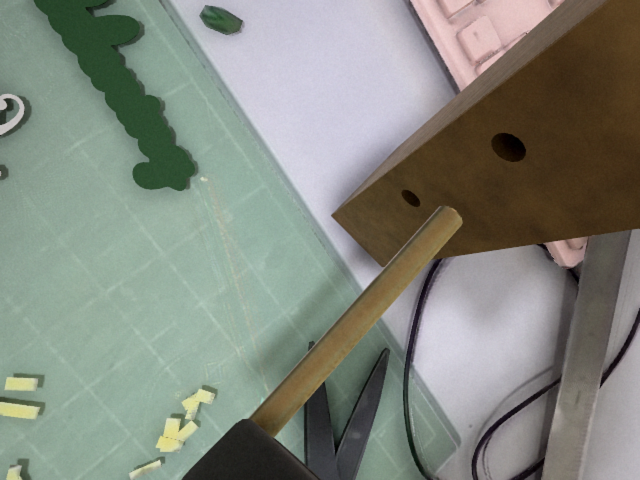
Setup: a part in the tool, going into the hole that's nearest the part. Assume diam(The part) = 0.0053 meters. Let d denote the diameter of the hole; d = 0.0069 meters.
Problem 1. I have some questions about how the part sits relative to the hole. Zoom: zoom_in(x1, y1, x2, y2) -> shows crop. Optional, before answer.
zoom_in(350, 50, 590, 290)
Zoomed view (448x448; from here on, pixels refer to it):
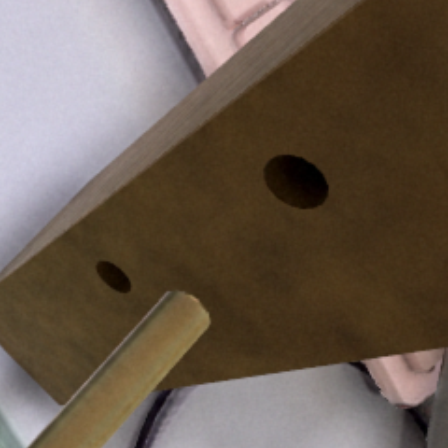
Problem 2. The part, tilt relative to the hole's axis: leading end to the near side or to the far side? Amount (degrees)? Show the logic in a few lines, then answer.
Leading end at [190, 305]
10 mm back along its center line: [128, 376]
If it were straight, that would be at [130, 374]
The difference has a component of 2.9 px to the far side
At about 3.84 px/mm, that's 2.9 / 3.84 = 0.8 mm
Its rear end leans asin(0.8 / 10) = 5° that way, so its leading end points to the near side
Answer: near side, 5°
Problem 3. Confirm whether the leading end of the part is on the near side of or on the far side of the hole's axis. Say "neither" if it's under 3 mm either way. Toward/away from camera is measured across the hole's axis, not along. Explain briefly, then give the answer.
Leading end at [190, 305], hole at [295, 182]
Gap along the axis ≈ 16.3 mm
Pushed straight in, it lands at [280, 202]
Its miss has a component of 25.0 px to the far side
Scale that way ≈ 6.66 px/mm
Offset = 25.0 / 6.66 = 3.8 mm
Answer: far side
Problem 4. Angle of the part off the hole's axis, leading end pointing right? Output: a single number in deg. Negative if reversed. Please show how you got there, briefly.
Leading end at [190, 305]
10 mm back along its center line: [128, 376]
If it were straight, that would be at [130, 374]
The difference has a component of 1.1 px left
At about 10.28 px/mm, that's 1.1 / 10.28 = 0.1 mm
Its rear end leans asin(0.1 / 10) = 1° that way, so its leading end points right
Answer: +1
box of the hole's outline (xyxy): [263, 154, 328, 208]
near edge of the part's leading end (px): [198, 297]
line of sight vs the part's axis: 65°
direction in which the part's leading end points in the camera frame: [0.68, -0.71, 0.16]
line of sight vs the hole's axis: 50°
